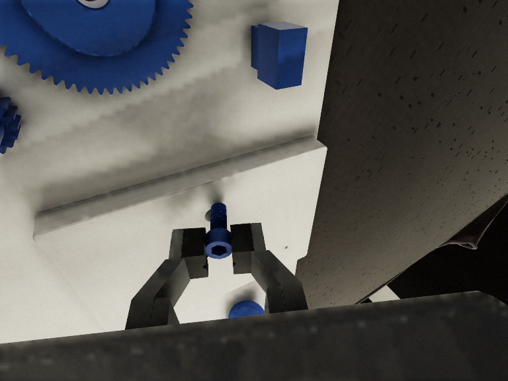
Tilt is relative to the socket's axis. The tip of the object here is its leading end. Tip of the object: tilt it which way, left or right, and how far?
21° to the left
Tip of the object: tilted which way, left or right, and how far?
21° to the right
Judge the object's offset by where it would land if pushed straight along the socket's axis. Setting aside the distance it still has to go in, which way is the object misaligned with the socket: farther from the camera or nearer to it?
Nearer
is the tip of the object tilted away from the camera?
yes
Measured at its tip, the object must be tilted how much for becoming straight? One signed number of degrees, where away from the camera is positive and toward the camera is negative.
-7°
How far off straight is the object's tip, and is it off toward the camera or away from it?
7°, away from the camera
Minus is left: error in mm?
5 mm
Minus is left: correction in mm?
-5 mm
